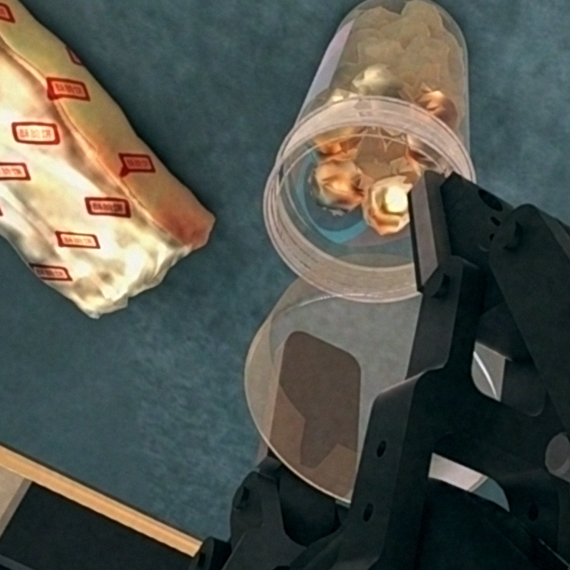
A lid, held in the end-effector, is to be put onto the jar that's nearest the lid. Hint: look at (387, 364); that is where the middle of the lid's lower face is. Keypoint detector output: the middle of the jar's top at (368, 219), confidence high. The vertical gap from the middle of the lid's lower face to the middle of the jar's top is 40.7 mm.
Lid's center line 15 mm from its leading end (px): (370, 410)
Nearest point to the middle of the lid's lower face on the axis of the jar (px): (348, 323)
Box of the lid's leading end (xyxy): [269, 253, 515, 463]
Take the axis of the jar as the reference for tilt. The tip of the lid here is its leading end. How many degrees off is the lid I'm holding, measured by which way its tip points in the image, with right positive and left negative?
9°
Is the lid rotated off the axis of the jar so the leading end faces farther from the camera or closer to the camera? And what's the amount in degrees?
Farther, 5 degrees
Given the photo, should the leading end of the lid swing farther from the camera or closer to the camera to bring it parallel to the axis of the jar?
Closer
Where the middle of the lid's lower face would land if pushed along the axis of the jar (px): (400, 255)
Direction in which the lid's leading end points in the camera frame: [0.23, -0.39, 0.89]
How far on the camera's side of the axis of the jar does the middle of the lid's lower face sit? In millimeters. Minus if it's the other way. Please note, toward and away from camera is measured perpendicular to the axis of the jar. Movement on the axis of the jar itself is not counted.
-9.7
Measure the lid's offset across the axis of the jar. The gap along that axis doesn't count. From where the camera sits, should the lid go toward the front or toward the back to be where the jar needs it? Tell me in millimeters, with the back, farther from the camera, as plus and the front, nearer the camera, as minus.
-9.7 mm
